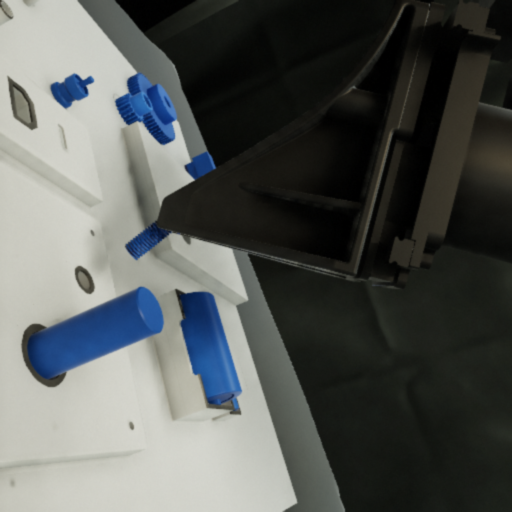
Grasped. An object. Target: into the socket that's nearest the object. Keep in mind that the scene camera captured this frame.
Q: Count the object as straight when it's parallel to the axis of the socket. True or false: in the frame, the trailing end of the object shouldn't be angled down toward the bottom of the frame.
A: False
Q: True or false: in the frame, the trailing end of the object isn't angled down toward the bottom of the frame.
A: True
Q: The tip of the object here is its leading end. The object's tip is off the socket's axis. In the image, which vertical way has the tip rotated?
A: Down
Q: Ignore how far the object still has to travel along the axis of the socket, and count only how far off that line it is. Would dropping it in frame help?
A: Yes
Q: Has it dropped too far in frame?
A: No
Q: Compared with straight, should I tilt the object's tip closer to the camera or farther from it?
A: Farther from the camera.
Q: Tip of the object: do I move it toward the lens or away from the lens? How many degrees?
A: Away from the lens, 11.0°
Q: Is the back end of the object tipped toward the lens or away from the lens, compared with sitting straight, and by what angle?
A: Away from the lens, 11.0°
